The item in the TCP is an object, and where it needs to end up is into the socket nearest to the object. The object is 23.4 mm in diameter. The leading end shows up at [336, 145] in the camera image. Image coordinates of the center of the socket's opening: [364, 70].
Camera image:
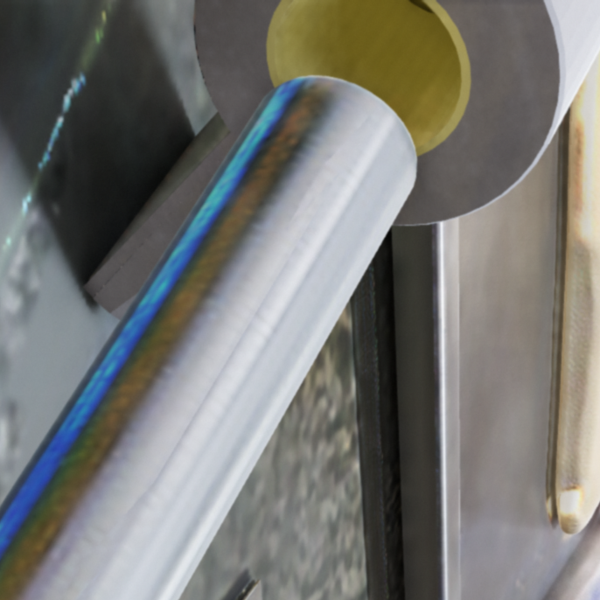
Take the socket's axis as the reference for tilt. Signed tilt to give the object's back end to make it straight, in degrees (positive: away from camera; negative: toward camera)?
-6°
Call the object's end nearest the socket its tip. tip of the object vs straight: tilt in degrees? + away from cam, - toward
-6°
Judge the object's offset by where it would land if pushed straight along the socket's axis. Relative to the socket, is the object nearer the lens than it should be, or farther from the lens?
Nearer
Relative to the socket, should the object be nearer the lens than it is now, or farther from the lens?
Farther
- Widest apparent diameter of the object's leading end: 174 px
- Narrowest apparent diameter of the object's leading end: 123 px
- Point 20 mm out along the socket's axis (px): [306, 156]
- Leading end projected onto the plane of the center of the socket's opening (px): [392, 60]
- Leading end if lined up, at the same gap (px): [307, 154]
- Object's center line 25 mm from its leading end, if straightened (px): [254, 268]
